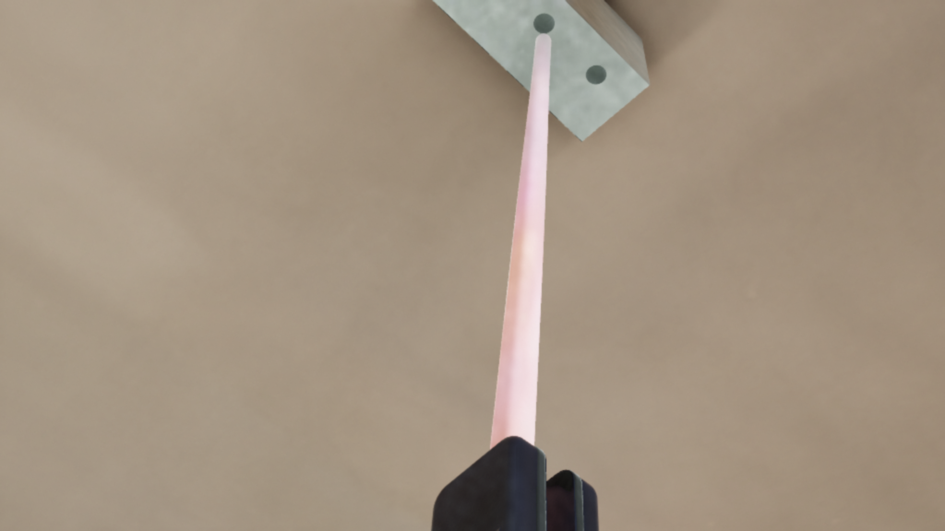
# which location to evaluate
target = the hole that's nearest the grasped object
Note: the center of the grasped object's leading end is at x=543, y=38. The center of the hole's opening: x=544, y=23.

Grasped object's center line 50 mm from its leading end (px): x=537, y=113
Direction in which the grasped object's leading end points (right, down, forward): [0.09, -0.58, 0.81]
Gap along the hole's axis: 24.2 mm
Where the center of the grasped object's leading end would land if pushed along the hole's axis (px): x=544, y=10
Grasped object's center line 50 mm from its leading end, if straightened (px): x=542, y=109
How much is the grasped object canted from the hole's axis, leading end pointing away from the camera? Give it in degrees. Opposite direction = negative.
-1
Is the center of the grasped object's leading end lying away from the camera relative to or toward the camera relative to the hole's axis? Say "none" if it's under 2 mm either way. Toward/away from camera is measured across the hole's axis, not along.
Toward
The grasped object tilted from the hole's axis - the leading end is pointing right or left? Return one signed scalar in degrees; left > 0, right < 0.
-1
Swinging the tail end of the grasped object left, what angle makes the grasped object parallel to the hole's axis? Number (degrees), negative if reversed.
-1
